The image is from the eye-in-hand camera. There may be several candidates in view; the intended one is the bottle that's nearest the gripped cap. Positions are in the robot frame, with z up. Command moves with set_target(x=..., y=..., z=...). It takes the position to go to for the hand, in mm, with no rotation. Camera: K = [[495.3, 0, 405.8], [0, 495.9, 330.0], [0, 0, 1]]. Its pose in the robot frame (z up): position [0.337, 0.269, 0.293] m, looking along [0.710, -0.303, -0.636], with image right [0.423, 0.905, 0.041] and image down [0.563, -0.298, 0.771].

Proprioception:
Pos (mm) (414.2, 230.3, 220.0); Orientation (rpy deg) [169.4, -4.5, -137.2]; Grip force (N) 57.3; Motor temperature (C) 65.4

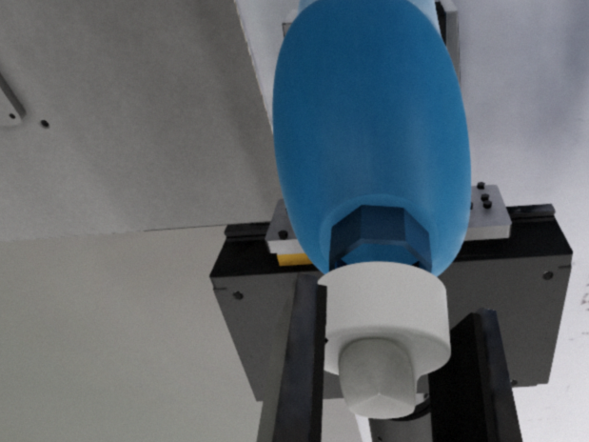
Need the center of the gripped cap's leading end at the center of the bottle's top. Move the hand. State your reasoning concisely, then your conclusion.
Now at (414.2, 230.3, 220.0)
Move by (-0.1, -0.1, -5.9)
x: 414.2 - 0.1 = 414.1
y: 230.3 - 0.1 = 230.2
z: 220.0 - 5.9 = 214.1
=> set_target(x=414.1, y=230.2, z=214.1)
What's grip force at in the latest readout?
57.3 N
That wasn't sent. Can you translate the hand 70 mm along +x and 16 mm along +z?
set_target(x=484.2, y=230.3, z=236.0)
